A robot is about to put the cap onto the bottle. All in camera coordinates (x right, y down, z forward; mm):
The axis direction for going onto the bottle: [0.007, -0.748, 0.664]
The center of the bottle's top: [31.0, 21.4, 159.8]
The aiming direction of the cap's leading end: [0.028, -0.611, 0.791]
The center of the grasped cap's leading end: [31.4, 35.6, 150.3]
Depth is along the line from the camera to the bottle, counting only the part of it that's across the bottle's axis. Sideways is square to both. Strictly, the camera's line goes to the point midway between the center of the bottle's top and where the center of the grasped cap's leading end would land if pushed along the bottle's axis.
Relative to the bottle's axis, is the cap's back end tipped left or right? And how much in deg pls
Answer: Right, 1°
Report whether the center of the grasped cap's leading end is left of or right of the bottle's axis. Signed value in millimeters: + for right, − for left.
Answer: 0
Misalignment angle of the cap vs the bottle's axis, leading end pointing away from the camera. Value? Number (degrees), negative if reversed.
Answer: +11
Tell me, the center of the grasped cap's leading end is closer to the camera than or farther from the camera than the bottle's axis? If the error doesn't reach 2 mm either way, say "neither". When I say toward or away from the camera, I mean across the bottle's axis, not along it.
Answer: Farther
